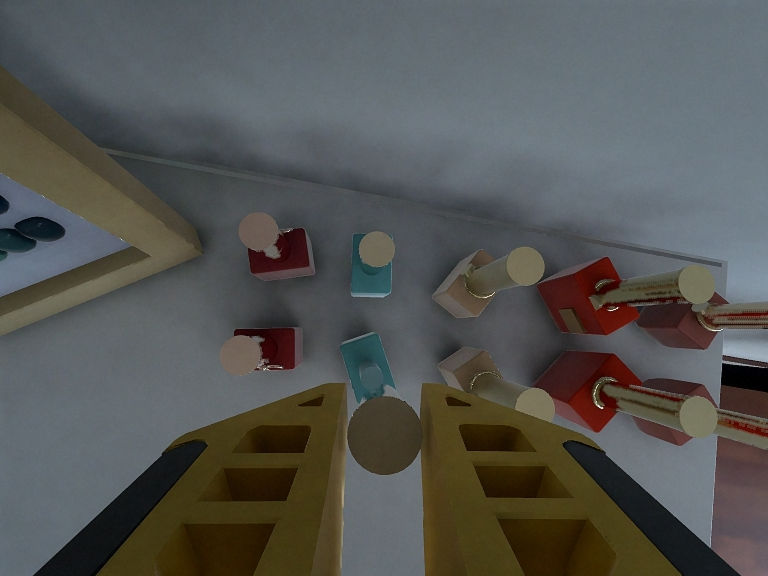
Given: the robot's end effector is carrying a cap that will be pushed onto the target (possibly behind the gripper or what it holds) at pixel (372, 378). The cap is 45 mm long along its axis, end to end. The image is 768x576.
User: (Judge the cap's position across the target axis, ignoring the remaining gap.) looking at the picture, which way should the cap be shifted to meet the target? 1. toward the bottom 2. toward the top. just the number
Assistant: 2

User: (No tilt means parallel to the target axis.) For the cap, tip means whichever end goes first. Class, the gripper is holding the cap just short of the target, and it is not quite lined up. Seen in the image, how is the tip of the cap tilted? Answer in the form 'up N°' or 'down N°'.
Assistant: down 4°

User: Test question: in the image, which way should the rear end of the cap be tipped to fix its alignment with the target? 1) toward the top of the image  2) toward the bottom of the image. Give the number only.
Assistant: 2

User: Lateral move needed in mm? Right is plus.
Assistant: -1.0 mm

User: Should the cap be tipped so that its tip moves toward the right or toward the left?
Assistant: Its tip should move toward the left.
